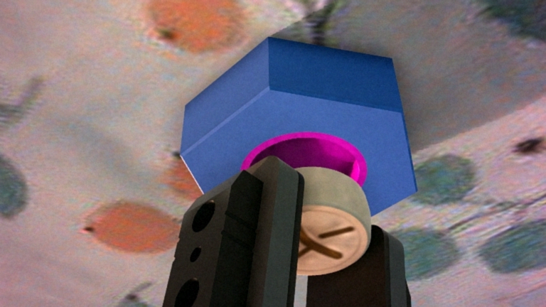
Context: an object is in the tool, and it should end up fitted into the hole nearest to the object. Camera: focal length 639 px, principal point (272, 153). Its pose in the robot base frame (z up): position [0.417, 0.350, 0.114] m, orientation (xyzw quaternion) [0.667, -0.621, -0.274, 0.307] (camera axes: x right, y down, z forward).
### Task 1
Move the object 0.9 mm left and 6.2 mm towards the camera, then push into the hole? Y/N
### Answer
No. That move goes the wrong way. Tilt the object's tail end 4° away from the camera, pivoting on its leading end. Shift the object 0.9 mm left and 6.2 mm away from the camera. Then guide it straight in.
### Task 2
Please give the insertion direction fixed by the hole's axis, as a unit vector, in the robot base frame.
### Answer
[0.00, 0.00, -1.00]
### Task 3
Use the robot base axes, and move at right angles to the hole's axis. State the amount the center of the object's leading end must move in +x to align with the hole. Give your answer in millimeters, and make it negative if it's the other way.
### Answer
-6.2
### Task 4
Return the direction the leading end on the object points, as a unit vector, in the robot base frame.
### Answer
[-0.07, -0.03, -1.00]
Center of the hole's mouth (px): (303, 175)
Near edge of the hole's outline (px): (300, 137)
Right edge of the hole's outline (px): (359, 172)
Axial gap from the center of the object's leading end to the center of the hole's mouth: 13.2 mm
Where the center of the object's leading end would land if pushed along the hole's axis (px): (306, 158)
